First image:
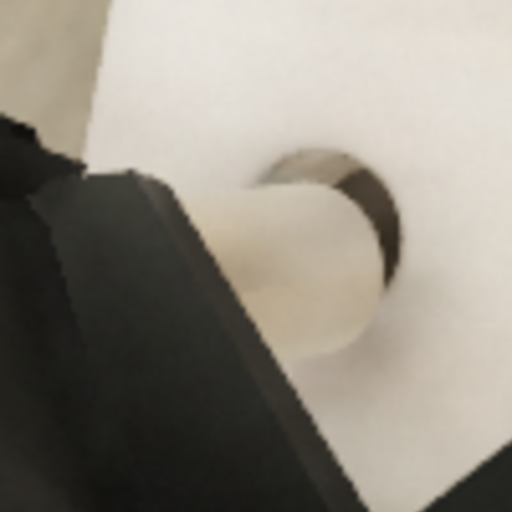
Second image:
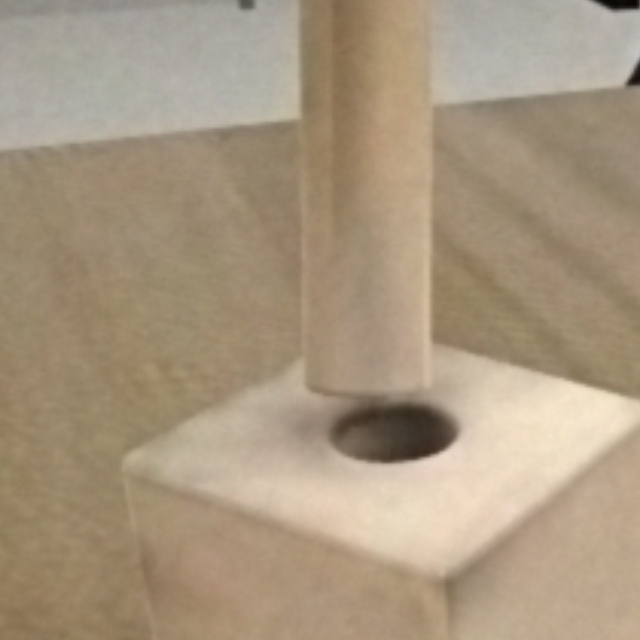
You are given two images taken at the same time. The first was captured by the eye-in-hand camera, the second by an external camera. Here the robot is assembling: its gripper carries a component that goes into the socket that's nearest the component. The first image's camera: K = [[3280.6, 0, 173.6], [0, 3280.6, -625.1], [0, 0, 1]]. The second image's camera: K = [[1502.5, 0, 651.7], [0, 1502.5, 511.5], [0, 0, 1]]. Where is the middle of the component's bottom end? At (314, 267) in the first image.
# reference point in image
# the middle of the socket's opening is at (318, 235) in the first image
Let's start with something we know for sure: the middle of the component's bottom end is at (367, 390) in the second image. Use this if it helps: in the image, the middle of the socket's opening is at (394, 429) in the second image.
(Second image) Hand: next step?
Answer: Swing the component's tail end 4.2° left and 17.8° towards the camera, pivoting on its leading end. Shift the component 1.8 mm right. Then push it straight in.
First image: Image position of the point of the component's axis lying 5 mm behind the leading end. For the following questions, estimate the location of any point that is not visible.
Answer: (267, 275)
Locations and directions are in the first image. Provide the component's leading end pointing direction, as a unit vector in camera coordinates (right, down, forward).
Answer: [0.55, 0.14, 0.83]
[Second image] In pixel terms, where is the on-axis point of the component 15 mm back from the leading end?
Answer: (366, 185)
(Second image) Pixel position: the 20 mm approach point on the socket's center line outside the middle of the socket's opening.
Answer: (375, 173)
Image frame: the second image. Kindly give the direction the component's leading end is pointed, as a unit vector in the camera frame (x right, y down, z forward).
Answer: [-0.04, 0.98, 0.22]
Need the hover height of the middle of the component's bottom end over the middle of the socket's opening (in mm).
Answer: 3.2
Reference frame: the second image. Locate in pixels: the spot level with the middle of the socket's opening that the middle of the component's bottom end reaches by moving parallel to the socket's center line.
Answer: (370, 428)
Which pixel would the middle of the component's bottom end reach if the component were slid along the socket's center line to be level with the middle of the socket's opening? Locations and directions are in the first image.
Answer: (327, 268)
